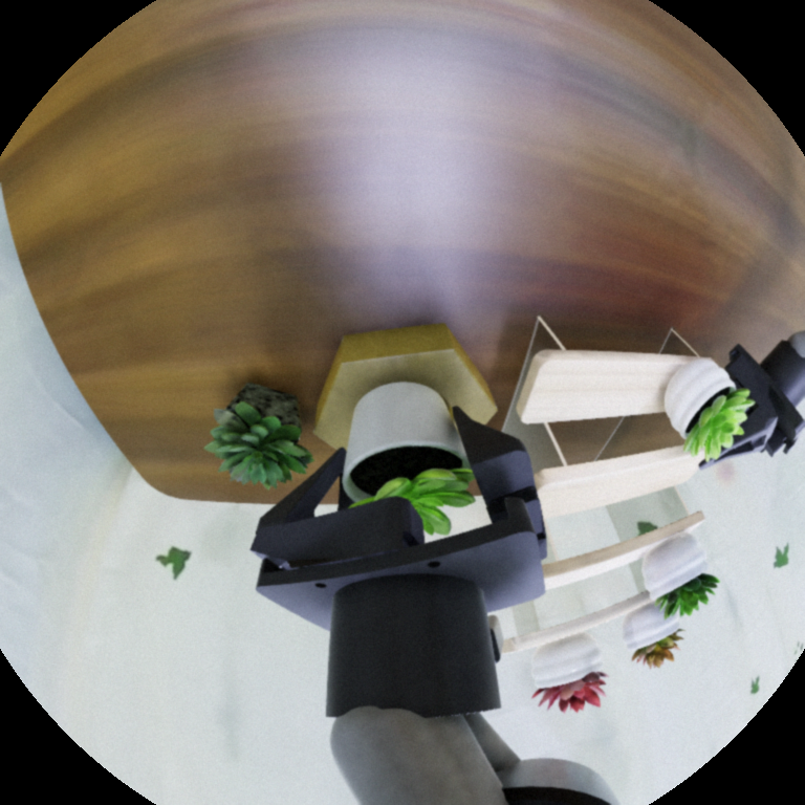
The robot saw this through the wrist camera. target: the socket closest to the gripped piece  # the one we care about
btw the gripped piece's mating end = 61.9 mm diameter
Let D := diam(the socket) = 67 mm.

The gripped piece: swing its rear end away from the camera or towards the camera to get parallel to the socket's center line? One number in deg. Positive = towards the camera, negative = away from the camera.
0
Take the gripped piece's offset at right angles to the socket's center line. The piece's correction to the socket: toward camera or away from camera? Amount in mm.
Away from camera, 19.2 mm.
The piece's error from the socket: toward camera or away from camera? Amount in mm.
Toward camera, 19.2 mm.
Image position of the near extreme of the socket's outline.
(401, 387)
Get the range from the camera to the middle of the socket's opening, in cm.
22.9 cm
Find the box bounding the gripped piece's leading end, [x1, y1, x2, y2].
[353, 380, 445, 445]
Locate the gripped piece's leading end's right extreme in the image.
(445, 410)
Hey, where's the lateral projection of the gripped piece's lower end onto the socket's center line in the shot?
(407, 434)
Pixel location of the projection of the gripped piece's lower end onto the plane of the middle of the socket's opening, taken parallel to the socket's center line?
(398, 404)
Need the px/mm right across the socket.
1.4
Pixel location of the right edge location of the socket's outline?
(452, 417)
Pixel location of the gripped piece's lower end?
(400, 416)
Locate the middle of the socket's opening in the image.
(405, 423)
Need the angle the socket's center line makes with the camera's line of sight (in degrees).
48 deg
